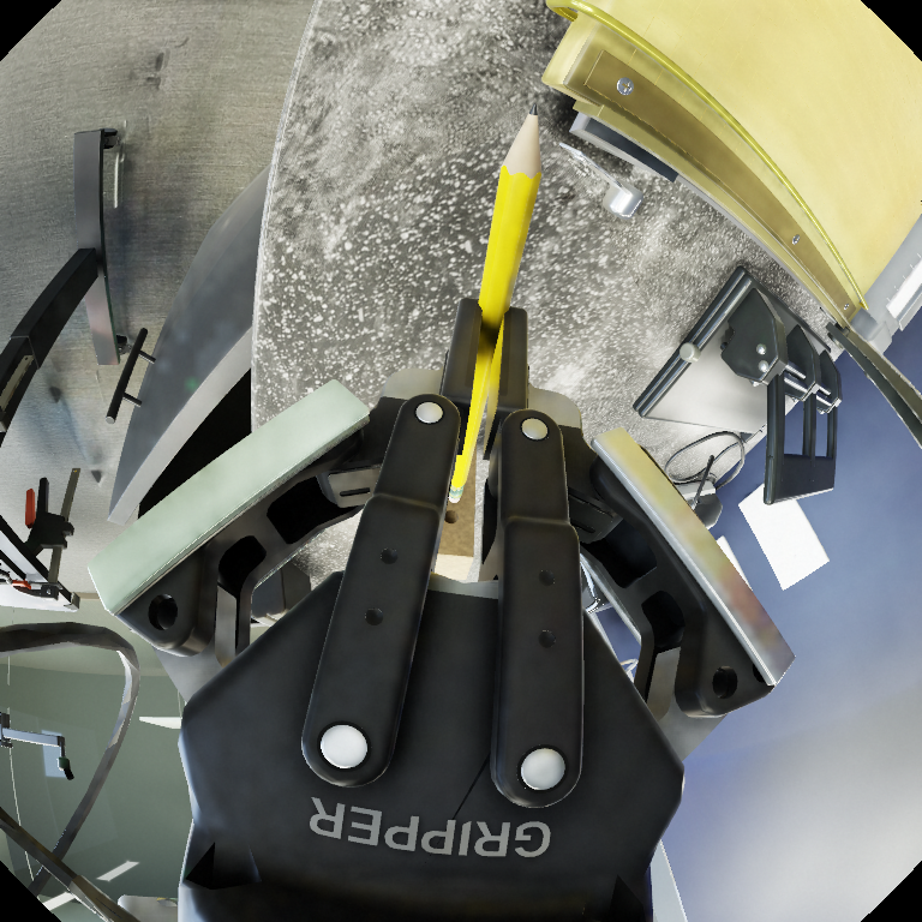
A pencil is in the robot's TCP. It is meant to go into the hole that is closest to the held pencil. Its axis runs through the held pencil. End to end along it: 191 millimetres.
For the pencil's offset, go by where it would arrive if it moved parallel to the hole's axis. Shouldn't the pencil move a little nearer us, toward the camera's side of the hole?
No

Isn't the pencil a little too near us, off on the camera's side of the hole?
Yes

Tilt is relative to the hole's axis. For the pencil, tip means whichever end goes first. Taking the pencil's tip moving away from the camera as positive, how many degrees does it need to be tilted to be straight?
-11°

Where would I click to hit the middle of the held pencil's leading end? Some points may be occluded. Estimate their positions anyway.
(454, 497)

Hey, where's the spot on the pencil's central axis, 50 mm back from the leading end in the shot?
(462, 456)

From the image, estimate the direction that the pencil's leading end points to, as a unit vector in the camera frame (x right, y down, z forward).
[-0.09, 0.43, 0.90]

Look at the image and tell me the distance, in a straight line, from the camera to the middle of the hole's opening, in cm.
25.0 cm

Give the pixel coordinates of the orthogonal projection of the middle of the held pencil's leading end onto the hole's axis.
(455, 493)

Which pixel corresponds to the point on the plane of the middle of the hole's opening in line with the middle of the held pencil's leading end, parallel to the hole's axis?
(449, 521)
